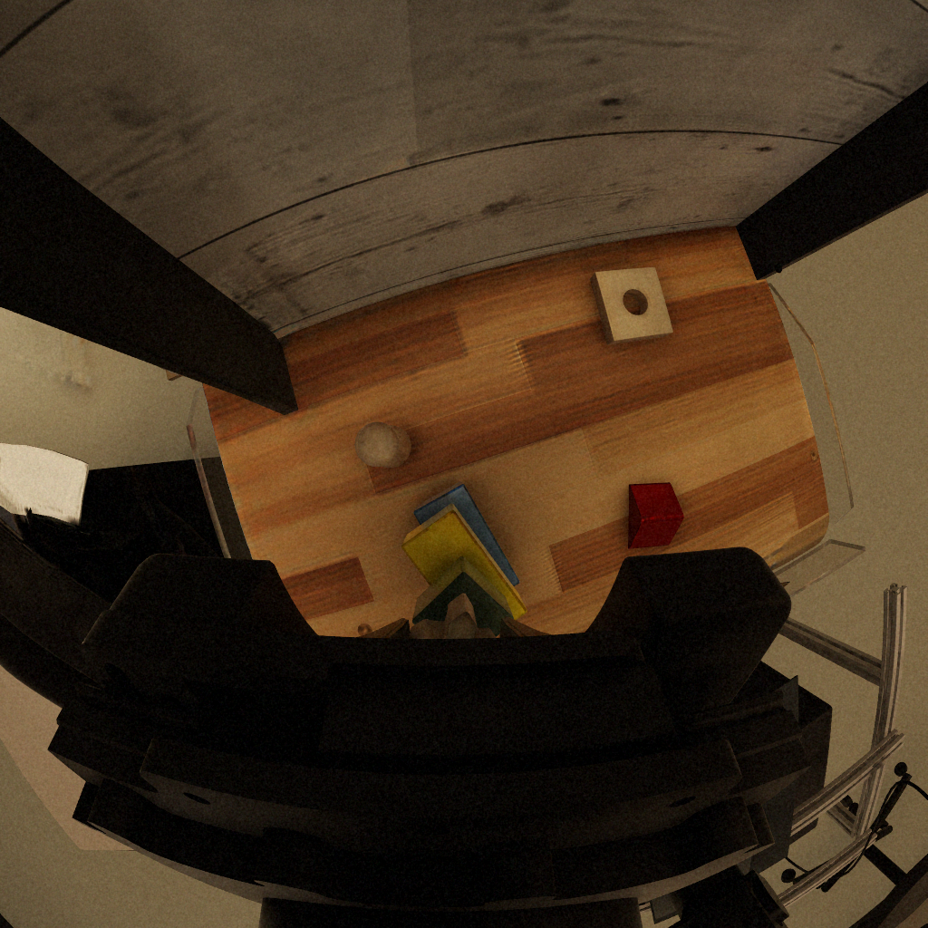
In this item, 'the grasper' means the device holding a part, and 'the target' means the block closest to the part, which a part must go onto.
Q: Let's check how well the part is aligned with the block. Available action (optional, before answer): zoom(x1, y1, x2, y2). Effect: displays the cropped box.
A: zoom(330, 540, 540, 750)
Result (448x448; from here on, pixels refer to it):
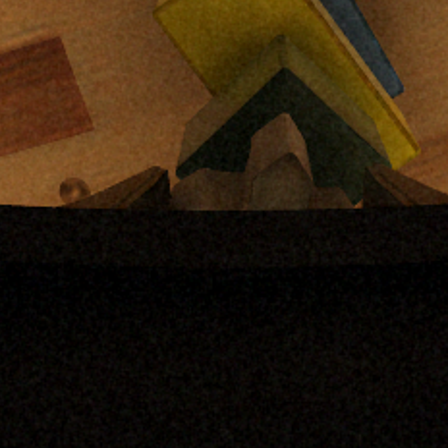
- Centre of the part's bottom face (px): [266, 201]
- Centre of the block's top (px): [284, 174]
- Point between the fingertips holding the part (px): [260, 186]
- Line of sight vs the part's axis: 19°
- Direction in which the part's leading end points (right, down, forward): [-0.03, 0.04, 1.00]
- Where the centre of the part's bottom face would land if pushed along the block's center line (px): [265, 187]

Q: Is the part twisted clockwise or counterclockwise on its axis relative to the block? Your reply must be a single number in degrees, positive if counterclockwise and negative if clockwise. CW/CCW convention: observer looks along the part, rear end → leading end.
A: -10

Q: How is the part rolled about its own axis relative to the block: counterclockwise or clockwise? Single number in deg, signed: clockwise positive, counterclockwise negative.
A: 10

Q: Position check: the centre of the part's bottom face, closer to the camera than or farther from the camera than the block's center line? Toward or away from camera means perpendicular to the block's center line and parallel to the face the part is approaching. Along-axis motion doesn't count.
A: Farther

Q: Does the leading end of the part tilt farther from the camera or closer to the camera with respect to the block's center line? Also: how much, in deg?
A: 3° farther

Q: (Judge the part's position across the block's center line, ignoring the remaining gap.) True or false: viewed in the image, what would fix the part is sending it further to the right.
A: True
